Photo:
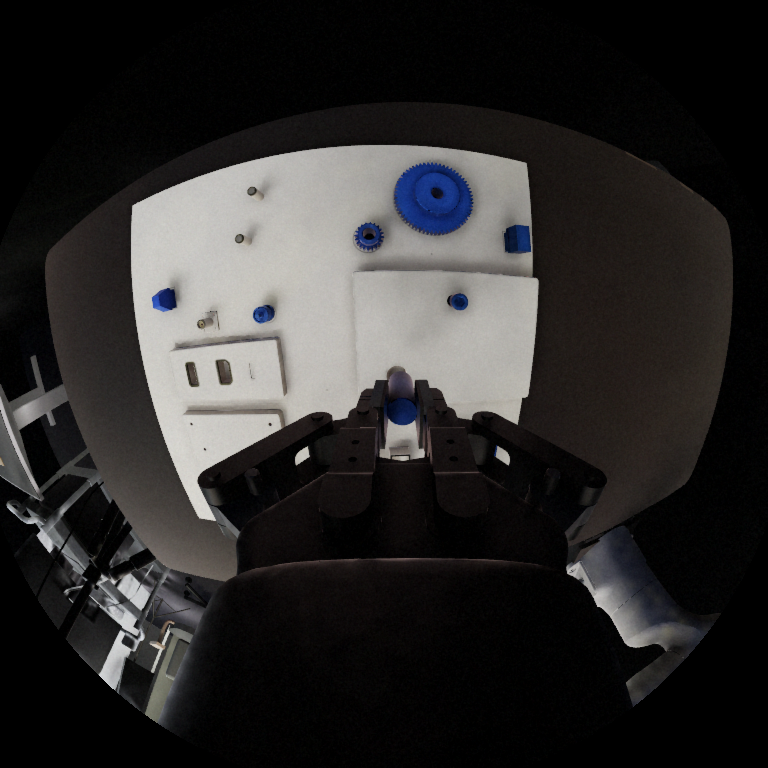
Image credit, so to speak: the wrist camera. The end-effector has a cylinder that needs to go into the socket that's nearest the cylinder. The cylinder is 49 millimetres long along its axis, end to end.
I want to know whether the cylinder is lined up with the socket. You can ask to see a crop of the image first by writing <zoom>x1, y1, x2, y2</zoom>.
<zoom>350, 320, 460, 430</zoom>
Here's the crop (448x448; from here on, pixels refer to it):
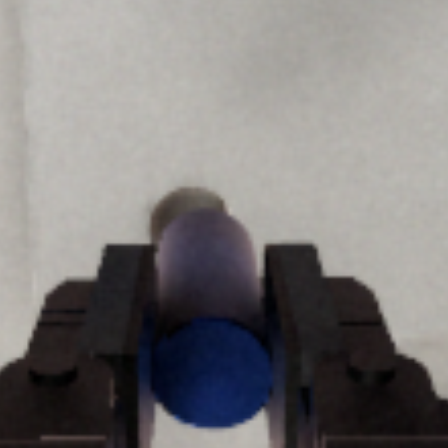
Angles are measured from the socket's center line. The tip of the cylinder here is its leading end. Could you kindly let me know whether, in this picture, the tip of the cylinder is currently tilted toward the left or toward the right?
The tip is tilted toward the right.
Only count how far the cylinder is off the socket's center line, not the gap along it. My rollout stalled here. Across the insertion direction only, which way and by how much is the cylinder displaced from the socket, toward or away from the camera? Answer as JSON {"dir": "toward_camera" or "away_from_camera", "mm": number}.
{"dir": "toward_camera", "mm": 6}
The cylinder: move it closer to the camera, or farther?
Farther
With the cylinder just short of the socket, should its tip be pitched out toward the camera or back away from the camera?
Out toward the camera
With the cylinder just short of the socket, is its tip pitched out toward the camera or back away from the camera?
Back away from the camera
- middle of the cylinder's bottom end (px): (206, 253)
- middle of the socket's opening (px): (191, 229)
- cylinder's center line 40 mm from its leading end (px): (212, 346)
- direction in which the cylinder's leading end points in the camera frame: [0.04, -0.31, 0.95]
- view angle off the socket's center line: 18 deg
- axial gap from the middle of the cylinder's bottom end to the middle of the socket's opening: 33 mm
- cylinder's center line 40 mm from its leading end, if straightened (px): (236, 352)
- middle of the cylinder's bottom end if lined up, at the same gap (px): (208, 289)
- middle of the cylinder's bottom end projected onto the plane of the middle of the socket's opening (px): (189, 198)
